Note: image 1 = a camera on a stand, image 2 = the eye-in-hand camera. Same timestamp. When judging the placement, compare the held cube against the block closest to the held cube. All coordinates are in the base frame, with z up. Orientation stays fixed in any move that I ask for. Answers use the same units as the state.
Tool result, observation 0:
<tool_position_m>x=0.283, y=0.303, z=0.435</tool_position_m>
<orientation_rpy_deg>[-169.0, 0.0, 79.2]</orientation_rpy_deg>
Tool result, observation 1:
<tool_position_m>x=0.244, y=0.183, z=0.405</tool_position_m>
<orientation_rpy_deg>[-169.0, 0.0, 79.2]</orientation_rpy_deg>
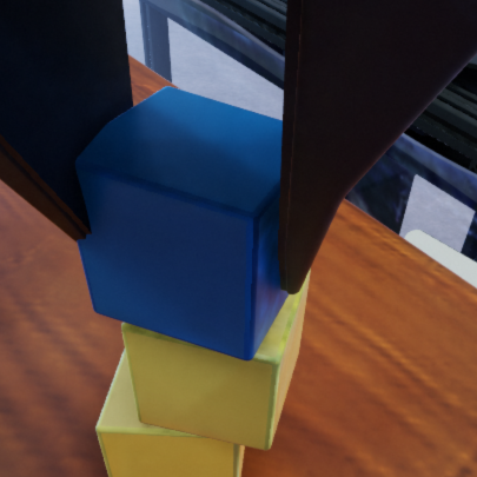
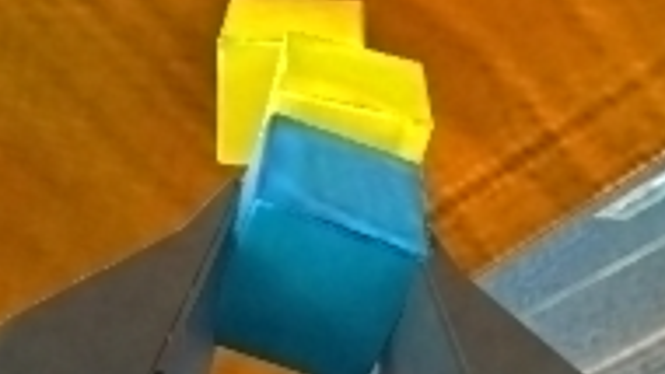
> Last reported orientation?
[-169.0, 0.0, 79.2]
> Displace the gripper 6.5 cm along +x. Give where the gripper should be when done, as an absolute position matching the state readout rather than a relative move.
x=0.309, y=0.183, z=0.405
